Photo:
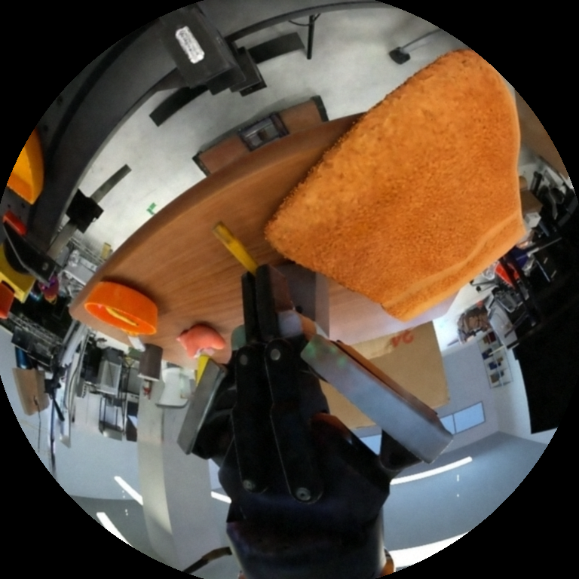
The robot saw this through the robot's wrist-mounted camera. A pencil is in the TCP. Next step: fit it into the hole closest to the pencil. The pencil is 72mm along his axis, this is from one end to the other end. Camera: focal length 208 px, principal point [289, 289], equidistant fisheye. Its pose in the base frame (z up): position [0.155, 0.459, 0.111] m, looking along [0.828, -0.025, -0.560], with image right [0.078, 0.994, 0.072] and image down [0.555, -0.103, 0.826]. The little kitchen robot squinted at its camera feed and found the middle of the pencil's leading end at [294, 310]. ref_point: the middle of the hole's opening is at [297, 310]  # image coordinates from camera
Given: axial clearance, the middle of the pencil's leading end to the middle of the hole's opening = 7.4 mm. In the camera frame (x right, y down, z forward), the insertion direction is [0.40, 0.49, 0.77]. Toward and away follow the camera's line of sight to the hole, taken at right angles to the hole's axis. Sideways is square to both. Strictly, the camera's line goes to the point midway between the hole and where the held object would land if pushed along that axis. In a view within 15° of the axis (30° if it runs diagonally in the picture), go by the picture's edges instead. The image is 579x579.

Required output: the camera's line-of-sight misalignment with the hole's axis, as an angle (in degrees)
33.3 degrees
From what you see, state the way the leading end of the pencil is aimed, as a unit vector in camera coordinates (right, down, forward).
[0.49, 0.57, 0.66]
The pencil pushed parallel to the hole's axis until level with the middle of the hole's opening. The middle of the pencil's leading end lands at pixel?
[298, 315]
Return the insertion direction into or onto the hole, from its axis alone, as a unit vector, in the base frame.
[0.94, 0.33, 0.00]
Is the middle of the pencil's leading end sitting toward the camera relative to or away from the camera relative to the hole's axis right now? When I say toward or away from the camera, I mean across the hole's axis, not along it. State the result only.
Toward
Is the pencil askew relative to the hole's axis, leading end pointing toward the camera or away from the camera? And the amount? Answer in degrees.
Toward, 9.7 degrees
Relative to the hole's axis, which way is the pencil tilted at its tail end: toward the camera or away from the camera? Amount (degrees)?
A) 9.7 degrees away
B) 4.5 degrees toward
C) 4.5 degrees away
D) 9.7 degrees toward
A
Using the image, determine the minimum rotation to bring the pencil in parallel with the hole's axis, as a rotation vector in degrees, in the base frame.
[-3, 8, -5]
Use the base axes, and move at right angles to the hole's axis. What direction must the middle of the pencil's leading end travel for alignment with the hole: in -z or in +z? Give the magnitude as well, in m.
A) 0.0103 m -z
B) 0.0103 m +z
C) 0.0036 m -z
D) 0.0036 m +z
C
